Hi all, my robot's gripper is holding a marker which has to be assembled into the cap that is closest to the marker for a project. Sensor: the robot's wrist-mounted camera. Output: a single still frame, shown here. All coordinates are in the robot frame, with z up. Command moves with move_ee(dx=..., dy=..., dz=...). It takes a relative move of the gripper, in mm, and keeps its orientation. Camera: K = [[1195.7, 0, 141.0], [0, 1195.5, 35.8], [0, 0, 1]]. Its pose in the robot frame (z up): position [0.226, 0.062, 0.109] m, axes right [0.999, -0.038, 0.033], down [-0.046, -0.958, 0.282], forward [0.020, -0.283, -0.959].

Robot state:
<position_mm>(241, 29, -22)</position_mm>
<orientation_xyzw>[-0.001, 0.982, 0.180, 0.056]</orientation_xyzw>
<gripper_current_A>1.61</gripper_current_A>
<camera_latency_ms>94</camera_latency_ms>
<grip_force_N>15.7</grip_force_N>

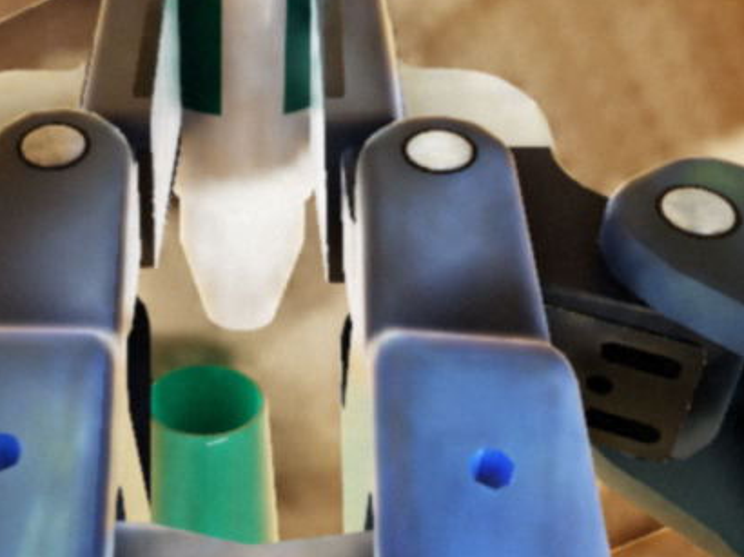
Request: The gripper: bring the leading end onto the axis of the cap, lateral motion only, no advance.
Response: move_ee(dx=-4, dy=0, dz=-8)
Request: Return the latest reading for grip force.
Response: 15.7 N
